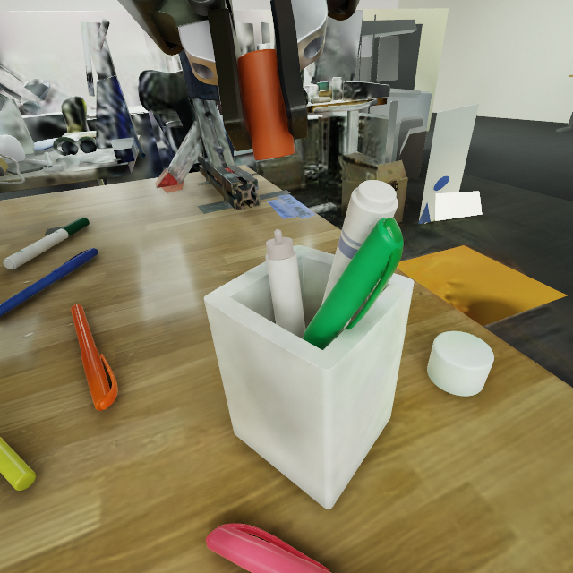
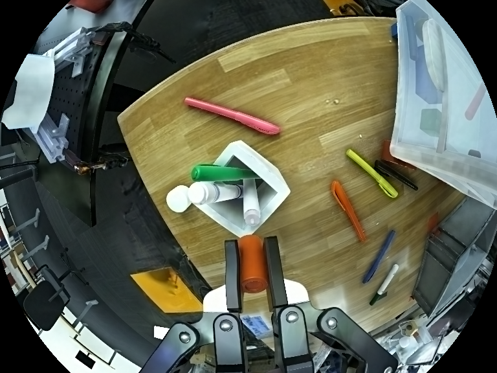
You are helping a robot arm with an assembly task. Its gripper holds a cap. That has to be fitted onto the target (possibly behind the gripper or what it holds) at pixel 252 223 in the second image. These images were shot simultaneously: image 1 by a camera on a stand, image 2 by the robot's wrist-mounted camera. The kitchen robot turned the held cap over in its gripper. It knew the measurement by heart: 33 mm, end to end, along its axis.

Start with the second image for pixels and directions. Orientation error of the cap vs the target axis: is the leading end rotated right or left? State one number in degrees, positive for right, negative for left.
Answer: -6

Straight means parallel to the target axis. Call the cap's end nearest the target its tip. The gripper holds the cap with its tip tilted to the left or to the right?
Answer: The tip is tilted to the left.

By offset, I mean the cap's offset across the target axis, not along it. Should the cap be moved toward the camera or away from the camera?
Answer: away from the camera

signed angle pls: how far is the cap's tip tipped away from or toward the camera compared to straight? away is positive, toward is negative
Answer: -7°

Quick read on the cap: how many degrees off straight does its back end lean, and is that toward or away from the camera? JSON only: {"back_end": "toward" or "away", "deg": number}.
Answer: {"back_end": "away", "deg": 7}

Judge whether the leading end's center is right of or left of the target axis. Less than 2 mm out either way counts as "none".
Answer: none

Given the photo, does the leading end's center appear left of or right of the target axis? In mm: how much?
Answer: left, 1.5 mm
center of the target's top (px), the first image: (277, 230)
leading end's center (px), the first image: (275, 156)
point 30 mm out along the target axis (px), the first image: (272, 158)
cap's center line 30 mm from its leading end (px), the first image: (260, 64)
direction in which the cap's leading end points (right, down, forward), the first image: [0.16, 0.89, 0.43]
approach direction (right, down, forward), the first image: [0.06, 0.84, 0.54]
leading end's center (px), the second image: (249, 244)
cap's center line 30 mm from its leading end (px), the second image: (253, 281)
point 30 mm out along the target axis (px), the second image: (251, 245)
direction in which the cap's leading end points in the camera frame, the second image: [-0.06, -0.39, 0.92]
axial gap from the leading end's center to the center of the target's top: 31.1 mm
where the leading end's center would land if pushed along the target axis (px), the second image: (250, 221)
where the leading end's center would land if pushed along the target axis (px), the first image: (280, 231)

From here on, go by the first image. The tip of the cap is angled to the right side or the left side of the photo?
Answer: It is angled to the right side.

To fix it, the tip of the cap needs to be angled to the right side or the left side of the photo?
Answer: It needs to be angled to the left side.
